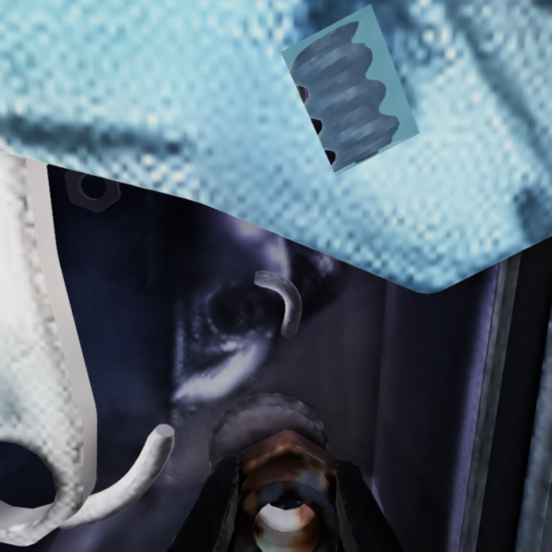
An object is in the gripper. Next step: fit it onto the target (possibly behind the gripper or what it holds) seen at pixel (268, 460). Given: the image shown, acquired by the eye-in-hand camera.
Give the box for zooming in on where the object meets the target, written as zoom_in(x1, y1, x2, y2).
zoom_in(140, 282, 410, 552)
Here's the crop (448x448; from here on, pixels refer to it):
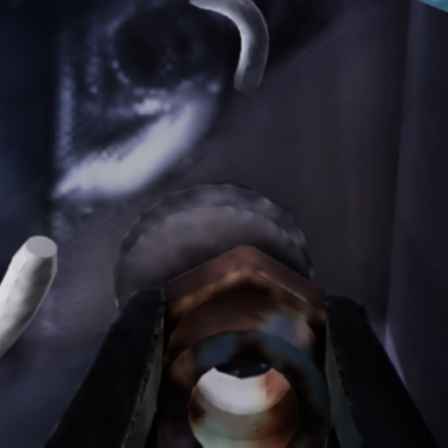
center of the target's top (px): (213, 296)
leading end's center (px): (243, 330)
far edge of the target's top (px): (217, 379)
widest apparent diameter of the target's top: 195 px
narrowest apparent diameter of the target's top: 168 px
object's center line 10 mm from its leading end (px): (243, 377)
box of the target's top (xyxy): [115, 209, 309, 378]
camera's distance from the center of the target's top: 10.7 cm
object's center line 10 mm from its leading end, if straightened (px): (247, 385)
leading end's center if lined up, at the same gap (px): (213, 310)
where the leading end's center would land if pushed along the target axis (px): (242, 316)
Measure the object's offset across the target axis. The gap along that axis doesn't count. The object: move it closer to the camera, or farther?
Closer
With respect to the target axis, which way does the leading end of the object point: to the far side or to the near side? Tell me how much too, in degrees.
far side, 7°
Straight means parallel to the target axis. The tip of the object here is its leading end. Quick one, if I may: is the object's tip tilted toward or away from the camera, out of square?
Away
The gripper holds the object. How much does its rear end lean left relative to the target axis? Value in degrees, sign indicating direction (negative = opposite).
3
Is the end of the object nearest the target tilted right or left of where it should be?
right
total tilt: 8°
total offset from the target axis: 5.7 mm
